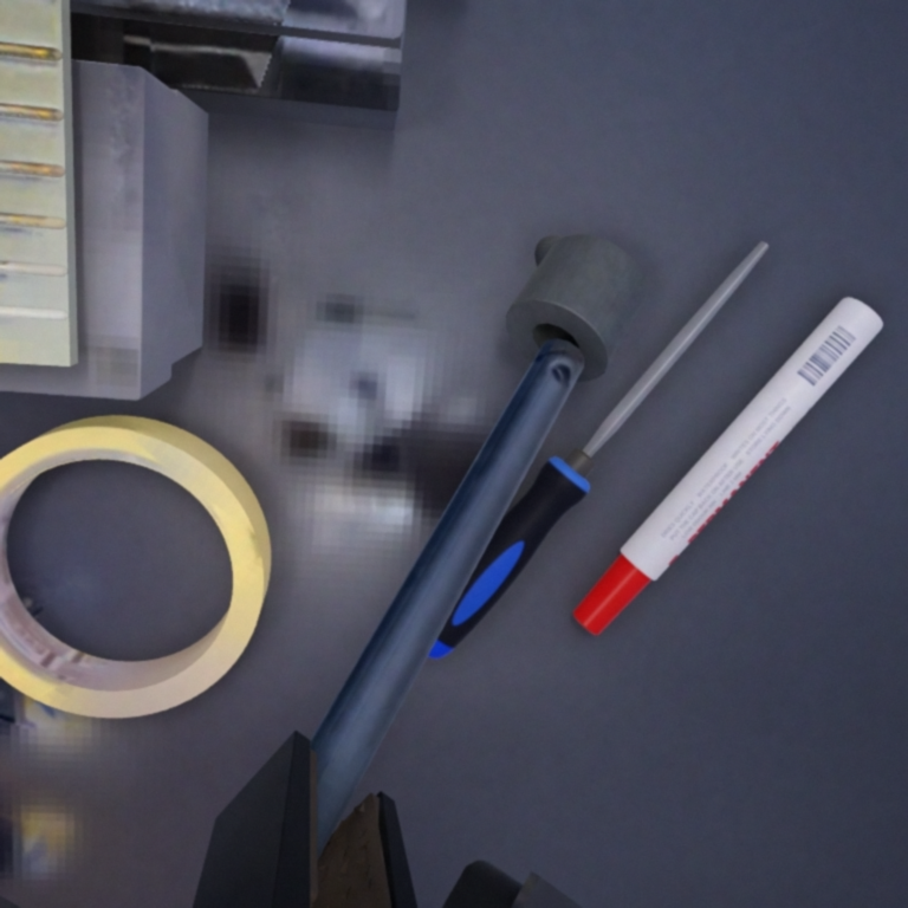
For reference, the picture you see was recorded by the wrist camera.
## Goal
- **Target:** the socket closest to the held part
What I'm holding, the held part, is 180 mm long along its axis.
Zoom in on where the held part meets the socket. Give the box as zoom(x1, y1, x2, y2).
zoom(420, 290, 640, 510)
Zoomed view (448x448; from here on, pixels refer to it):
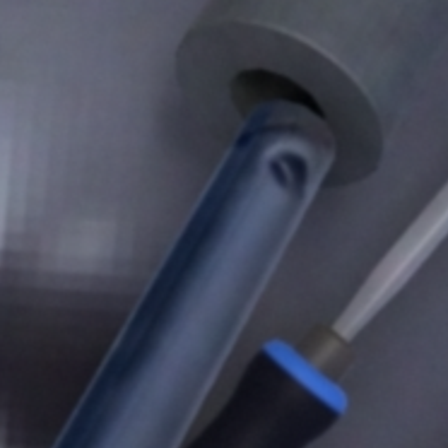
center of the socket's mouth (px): (277, 107)
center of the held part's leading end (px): (291, 136)
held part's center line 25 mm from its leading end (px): (224, 253)
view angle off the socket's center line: 55 degrees
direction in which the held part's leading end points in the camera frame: [0.44, -0.72, 0.54]
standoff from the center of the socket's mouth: 1.1 mm
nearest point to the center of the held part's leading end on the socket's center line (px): (273, 112)
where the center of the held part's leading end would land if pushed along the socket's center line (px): (294, 131)
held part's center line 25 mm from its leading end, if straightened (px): (213, 261)
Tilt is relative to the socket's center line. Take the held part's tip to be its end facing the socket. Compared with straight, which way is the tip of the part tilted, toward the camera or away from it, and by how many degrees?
Away from the camera, 7°
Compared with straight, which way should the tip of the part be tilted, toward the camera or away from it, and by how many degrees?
Toward the camera, 7°
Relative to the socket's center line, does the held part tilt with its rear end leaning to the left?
no
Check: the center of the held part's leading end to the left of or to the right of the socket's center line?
right
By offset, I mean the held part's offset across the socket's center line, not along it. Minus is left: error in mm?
4.0 mm
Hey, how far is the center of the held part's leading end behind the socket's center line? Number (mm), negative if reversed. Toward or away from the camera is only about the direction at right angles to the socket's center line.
2.7
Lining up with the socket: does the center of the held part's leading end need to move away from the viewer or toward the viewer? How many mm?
2.7 mm toward
